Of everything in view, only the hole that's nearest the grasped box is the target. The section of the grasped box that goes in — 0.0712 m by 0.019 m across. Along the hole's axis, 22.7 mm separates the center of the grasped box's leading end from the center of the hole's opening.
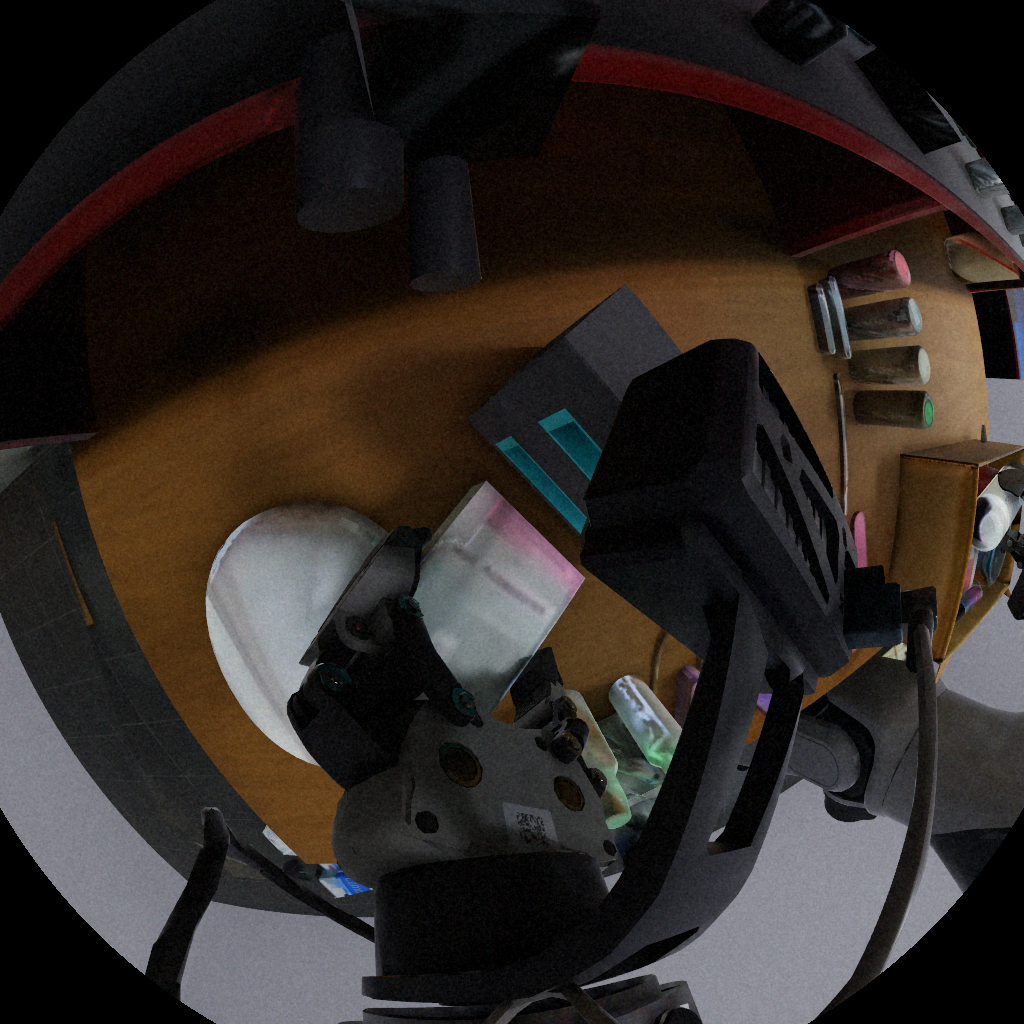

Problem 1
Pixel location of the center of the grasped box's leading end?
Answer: (529, 533)
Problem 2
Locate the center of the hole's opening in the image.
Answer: (558, 499)
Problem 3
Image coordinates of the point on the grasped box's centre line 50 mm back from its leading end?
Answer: (468, 613)
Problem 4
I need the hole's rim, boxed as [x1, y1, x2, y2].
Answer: [503, 445, 611, 547]
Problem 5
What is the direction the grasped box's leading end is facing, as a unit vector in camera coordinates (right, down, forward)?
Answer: [0.59, -0.73, 0.35]
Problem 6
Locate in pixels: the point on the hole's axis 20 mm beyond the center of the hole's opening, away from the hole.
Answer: (534, 528)
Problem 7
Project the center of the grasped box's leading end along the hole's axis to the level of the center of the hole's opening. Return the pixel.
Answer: (557, 500)
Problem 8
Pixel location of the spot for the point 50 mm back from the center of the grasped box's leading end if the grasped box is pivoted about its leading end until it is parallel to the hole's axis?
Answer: (463, 610)
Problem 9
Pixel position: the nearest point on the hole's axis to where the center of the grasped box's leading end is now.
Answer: (530, 532)
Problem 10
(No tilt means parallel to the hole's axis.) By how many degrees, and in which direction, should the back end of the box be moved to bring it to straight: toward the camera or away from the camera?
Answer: 5°, away from the camera
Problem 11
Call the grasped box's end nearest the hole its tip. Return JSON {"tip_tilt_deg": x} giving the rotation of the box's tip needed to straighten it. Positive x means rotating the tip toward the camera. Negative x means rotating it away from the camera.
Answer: {"tip_tilt_deg": 5}
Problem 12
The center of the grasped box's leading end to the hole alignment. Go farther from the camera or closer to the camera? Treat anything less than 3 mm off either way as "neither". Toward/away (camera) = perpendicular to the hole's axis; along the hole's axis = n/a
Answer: neither
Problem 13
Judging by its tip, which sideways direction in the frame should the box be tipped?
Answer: Right
